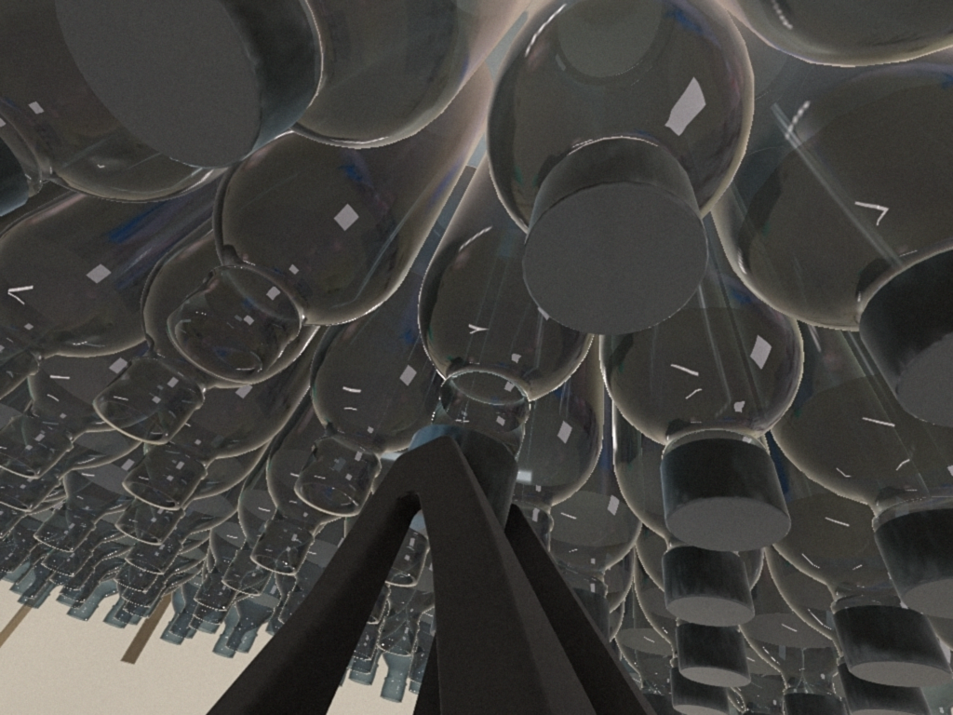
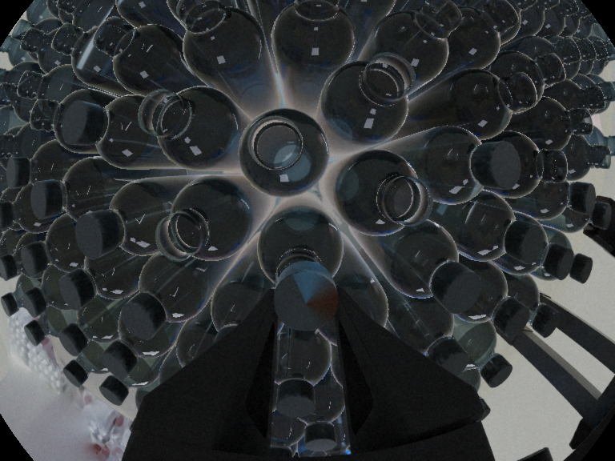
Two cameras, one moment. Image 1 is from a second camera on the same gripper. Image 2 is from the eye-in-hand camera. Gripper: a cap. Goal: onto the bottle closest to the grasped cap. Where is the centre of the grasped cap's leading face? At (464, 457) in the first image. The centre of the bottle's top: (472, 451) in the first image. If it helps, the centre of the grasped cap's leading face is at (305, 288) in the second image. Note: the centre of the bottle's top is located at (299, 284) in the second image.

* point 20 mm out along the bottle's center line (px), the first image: (454, 523)
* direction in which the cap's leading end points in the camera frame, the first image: [0.27, -0.72, 0.64]
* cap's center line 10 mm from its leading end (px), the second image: (305, 296)
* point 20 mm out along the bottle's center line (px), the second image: (299, 304)
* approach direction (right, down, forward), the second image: [-0.02, -0.23, 0.97]
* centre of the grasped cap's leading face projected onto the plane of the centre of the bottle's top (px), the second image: (305, 285)
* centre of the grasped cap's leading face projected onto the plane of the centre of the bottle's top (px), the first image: (467, 444)
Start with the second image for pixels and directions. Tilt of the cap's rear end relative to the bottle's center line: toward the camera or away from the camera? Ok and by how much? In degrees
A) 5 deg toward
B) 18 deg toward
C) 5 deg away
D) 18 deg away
A
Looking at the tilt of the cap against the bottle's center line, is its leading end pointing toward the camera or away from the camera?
away
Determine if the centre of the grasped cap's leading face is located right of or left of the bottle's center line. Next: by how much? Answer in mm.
3 mm right
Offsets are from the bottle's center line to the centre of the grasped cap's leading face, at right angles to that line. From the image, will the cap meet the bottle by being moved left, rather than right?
Yes
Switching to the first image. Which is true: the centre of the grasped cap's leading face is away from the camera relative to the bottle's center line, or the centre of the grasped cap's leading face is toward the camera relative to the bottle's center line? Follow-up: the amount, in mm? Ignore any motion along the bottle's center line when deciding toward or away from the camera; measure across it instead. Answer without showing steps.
2 mm toward
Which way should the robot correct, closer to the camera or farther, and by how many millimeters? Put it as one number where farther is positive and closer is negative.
+2 mm
